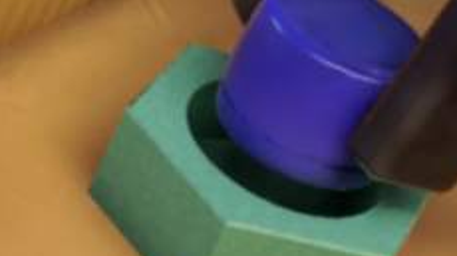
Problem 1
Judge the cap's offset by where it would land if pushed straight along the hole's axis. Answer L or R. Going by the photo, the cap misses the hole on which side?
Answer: R
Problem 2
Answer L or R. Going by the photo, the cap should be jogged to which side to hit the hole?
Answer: L
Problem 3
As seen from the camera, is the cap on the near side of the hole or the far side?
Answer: far
